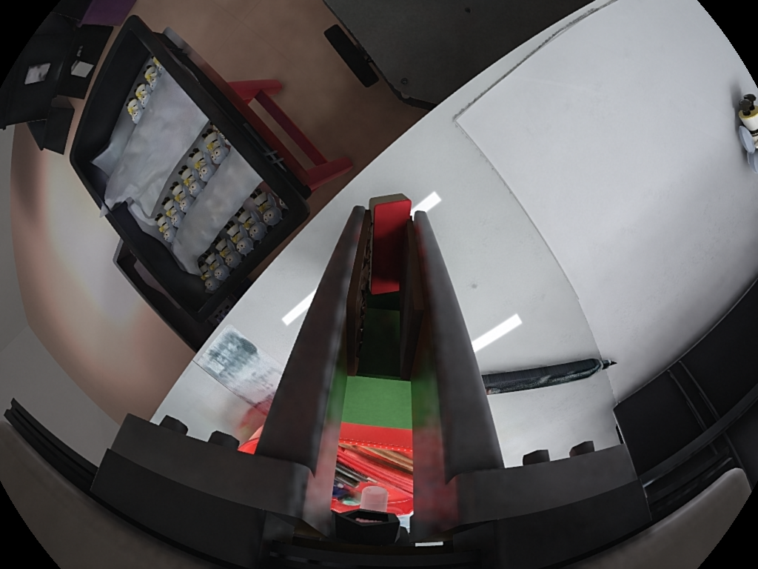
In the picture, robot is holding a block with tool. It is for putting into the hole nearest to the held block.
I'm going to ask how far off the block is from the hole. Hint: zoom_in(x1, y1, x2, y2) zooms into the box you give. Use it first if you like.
zoom_in(260, 170, 460, 370)
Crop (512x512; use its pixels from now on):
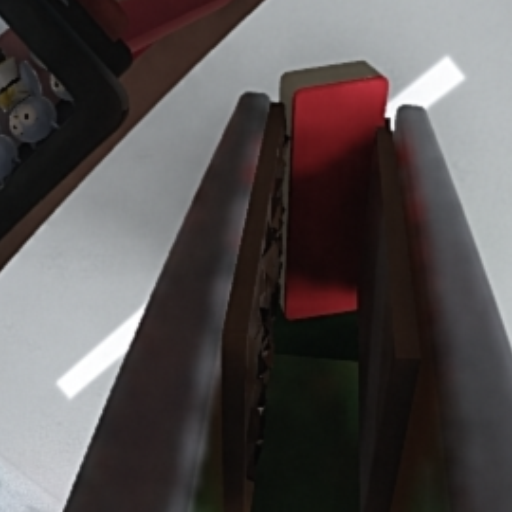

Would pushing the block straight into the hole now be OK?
No. Roll the block 19° clockwise, as seen from its rear end. Then slide it straight in.

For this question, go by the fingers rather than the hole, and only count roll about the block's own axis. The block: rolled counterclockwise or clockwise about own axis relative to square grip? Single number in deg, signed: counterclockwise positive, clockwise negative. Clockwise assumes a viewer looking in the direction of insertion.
15

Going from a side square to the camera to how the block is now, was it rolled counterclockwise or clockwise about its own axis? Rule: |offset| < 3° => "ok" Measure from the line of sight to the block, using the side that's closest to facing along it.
Counterclockwise
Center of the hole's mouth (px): (314, 330)
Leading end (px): (315, 300)
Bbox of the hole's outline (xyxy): [254, 301, 369, 362]
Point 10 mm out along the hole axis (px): (318, 271)
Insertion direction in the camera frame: [-0.05, 0.86, 0.51]
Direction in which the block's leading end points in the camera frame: [-0.05, 0.85, 0.52]
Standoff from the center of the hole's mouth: 5.1 mm
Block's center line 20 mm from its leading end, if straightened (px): (323, 171)
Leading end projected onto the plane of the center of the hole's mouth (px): (313, 329)
